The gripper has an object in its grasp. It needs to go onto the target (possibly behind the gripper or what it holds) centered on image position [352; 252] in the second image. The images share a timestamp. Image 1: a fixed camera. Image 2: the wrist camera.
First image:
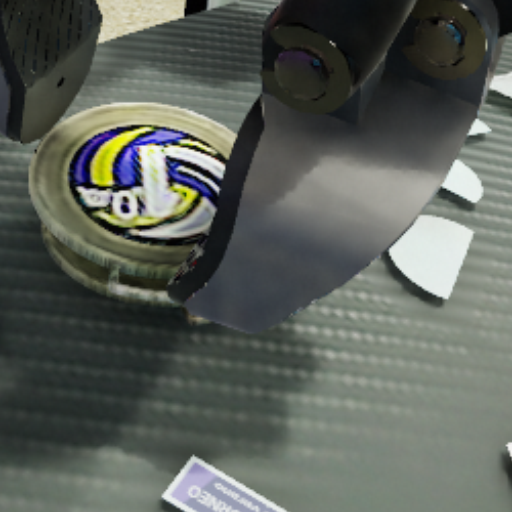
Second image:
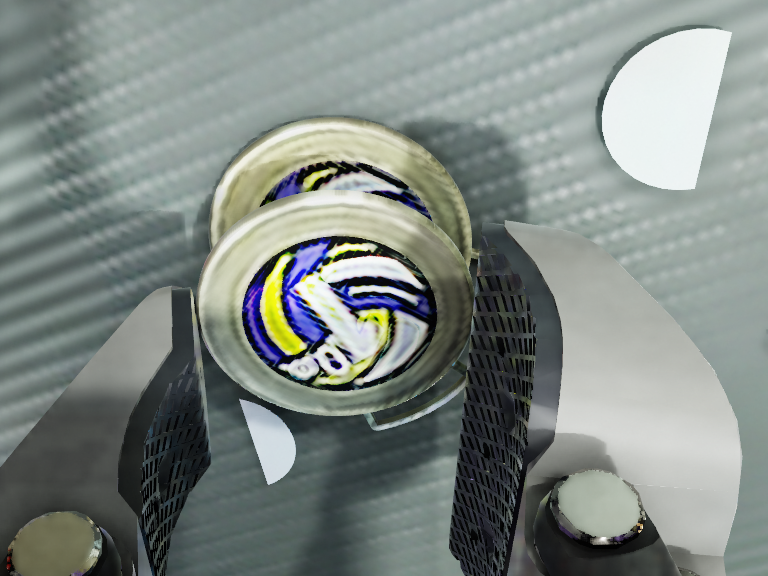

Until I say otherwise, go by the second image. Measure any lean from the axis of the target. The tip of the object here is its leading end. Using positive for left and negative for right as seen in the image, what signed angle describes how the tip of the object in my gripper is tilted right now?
6°
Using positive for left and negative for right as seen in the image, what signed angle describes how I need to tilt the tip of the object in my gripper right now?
-6°
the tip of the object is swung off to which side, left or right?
left
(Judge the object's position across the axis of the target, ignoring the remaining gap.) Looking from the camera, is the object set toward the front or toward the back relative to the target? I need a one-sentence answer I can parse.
It is set toward the back.
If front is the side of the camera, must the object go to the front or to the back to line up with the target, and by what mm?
To the front, 5.3 mm.
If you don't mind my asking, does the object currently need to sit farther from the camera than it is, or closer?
closer
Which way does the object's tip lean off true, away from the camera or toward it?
Toward
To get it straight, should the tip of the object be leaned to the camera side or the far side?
Lean it 3° to the far side.
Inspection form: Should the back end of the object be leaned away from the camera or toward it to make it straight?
The back end should be leaned 3° toward the camera.
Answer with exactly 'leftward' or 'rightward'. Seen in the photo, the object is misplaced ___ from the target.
rightward
